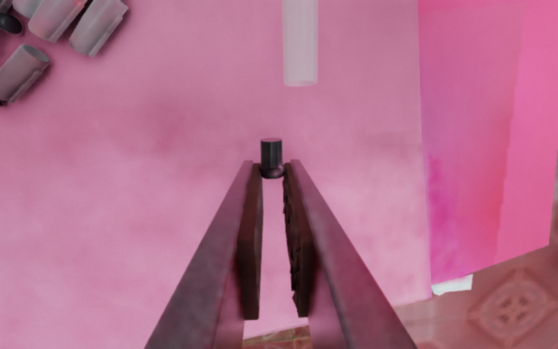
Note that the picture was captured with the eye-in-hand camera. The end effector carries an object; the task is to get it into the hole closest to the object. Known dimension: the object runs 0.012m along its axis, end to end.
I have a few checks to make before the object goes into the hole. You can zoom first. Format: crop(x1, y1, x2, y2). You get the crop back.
crop(210, 30, 370, 190)
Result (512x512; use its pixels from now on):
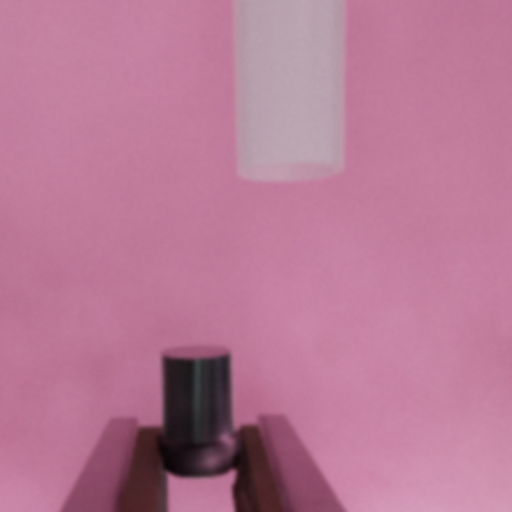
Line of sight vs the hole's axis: 80 deg
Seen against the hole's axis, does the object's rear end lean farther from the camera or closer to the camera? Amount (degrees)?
Farther, 6 deg
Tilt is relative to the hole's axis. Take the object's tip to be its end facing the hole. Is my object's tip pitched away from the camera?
No.
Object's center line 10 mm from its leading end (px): (199, 448)
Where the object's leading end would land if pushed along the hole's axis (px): (188, 178)
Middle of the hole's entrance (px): (290, 171)
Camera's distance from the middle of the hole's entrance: 6.6 cm
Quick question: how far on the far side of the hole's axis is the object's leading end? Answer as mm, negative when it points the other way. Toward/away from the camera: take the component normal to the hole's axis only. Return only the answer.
1.1
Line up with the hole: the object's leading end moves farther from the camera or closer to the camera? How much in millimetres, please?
Closer, 1.1 mm
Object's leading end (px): (196, 351)
